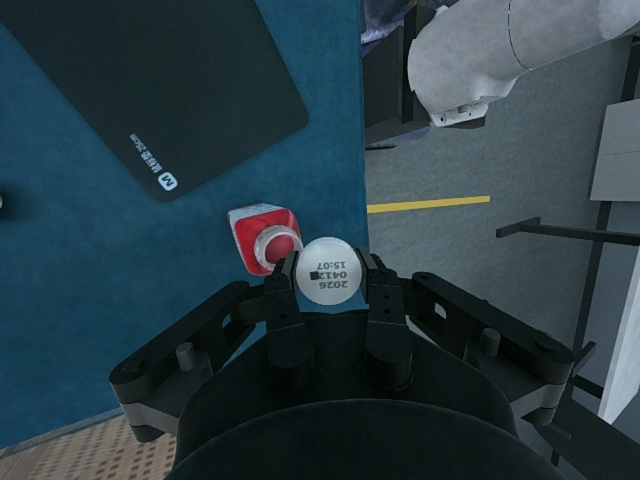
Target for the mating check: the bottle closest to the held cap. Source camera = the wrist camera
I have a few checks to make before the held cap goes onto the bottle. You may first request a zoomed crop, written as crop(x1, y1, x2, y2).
crop(230, 180, 410, 360)
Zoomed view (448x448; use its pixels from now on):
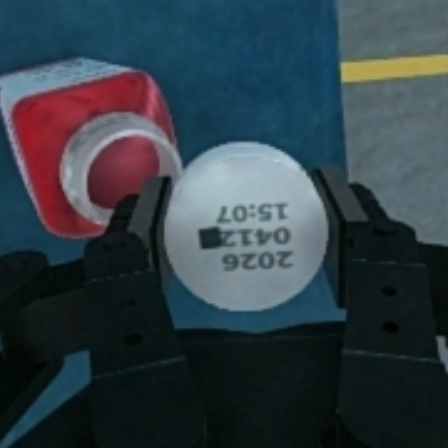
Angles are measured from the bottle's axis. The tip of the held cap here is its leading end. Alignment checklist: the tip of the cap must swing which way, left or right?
left
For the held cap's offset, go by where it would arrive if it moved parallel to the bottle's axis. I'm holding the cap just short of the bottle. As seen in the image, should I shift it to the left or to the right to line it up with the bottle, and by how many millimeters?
To the left, 18.1 mm
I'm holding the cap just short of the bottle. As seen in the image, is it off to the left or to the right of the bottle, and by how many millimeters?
To the right, 18.1 mm
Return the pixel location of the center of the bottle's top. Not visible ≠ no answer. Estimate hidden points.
(133, 181)
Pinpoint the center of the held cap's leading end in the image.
(243, 215)
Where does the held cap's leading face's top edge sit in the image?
(244, 141)
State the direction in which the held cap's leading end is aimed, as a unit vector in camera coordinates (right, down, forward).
[0.00, -0.17, 0.99]
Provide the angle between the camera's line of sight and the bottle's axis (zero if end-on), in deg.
21.2°
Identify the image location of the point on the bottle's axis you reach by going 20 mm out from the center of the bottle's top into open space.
(153, 197)
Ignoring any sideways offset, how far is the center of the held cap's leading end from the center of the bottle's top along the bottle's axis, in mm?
42.0 mm
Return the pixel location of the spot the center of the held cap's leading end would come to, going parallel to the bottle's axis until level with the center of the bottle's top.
(187, 179)
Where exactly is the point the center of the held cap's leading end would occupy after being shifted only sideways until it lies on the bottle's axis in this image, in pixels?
(179, 220)
